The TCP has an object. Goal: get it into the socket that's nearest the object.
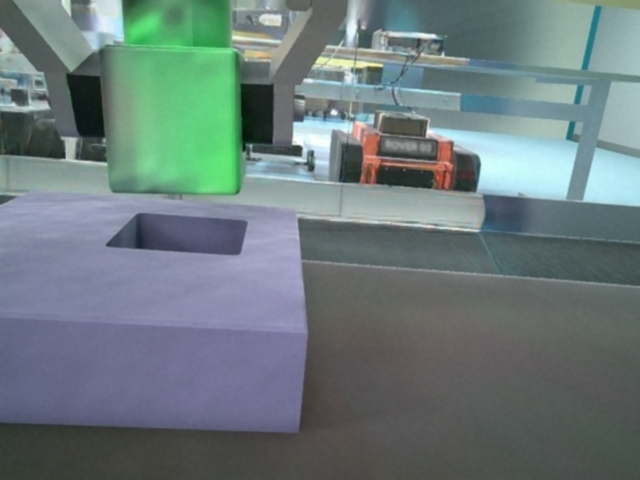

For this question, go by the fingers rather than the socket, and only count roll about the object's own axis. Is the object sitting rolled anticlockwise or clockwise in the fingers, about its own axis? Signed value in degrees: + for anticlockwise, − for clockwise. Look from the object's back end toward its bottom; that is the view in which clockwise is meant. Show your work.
Across its bottom, its midline runs from (124, 182) to (243, 184)
Square in the fingers, that would run from (125, 182) to (243, 184)
So it's rolled about 1° anticlockwise
Answer: 1
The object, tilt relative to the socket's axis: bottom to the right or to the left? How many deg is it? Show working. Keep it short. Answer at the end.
Bottom at (184, 183)
30 mm back along its center line: (180, 68)
If it were straight, that would be at (186, 69)
The difference has a component of 6.6 px to the left
At about 4.01 px/mm, that's 6.6 / 4.01 = 1.6 mm
Its back end leans asin(1.6 / 30) = 3° that way, so its bottom points to the right
Answer: Right, 3 degrees
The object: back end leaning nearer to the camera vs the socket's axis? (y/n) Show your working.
If it were straight, the object would be seen about 78° from end-on
It's seen about 80° from end-on
Its back end leans 80 - 78 = 2° further from the camera, so its bottom points nearer to the camera
Answer: No
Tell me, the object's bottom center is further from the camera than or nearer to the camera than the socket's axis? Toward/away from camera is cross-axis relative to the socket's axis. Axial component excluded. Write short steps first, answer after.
Bottom at (184, 183), socket at (184, 232)
Gap along the axis ≈ 12.8 mm
Pushed straight in, it lands at (184, 228)
Its miss has a component of 3.6 px further from the camera
Scale that way ≈ 1.04 px/mm
Offset = 3.6 / 1.04 = 3.5 mm
Answer: Further
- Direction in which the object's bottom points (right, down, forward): [-0.03, 0.96, 0.28]
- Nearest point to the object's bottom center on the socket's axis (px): (184, 186)
